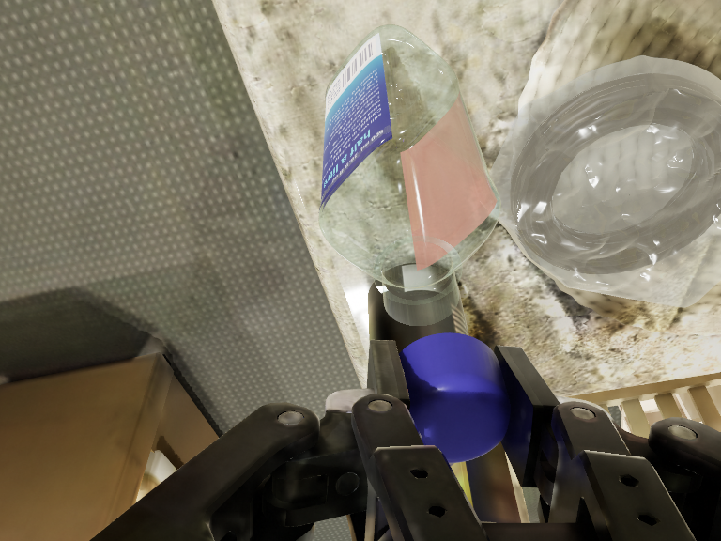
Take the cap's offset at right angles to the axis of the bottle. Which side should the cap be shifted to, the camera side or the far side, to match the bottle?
The far side, 5.9 mm.
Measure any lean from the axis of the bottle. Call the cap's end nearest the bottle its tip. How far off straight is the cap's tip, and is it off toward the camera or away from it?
9°, away from the camera
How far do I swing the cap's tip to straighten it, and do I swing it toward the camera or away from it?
9°, toward the camera
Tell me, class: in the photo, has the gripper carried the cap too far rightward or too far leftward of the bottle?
It has carried it too far rightward.
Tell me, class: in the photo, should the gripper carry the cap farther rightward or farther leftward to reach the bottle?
It should carry it farther leftward.
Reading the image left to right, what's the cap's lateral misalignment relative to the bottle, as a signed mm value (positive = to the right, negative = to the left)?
+3.3 mm
